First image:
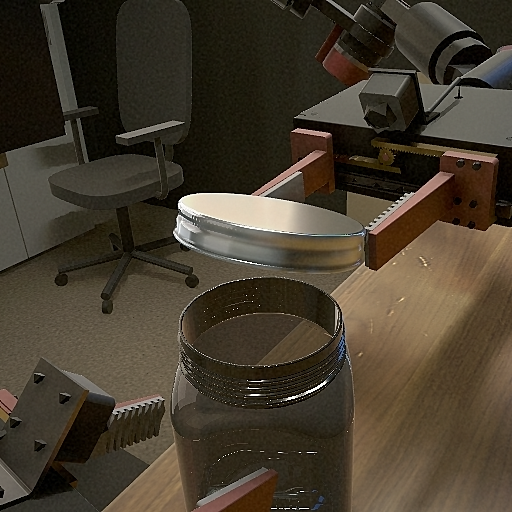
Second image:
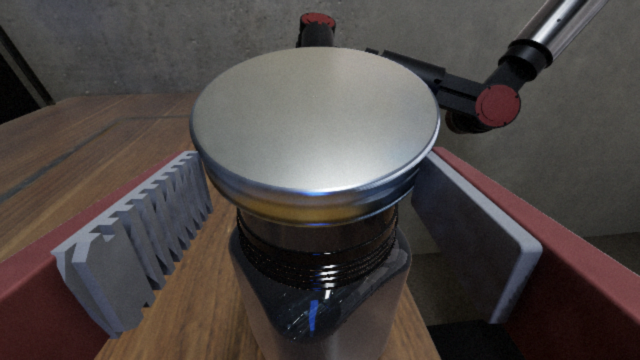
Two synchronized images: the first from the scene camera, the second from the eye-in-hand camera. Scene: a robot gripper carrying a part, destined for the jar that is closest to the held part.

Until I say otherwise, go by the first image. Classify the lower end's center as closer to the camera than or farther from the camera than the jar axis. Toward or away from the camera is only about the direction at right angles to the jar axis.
Farther
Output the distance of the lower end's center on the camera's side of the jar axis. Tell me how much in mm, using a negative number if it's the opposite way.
-5.8
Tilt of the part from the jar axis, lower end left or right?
Left
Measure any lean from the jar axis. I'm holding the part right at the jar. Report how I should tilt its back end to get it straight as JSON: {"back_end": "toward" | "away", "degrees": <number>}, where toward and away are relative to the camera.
{"back_end": "toward", "degrees": 12}
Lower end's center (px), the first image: (266, 245)
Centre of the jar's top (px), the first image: (260, 315)
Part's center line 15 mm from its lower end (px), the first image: (271, 212)
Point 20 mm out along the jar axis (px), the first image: (257, 278)
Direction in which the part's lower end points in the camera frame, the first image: [-0.15, 0.96, 0.25]
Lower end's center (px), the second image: (317, 133)
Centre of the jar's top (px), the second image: (317, 191)
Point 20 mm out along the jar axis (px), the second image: (317, 155)
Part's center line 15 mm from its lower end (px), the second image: (316, 99)
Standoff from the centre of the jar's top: 33.5 mm
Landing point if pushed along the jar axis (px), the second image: (318, 201)
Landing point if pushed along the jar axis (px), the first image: (270, 308)
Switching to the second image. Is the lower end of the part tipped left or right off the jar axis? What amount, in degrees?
Right, 1°
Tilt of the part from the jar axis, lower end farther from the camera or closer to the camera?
Farther
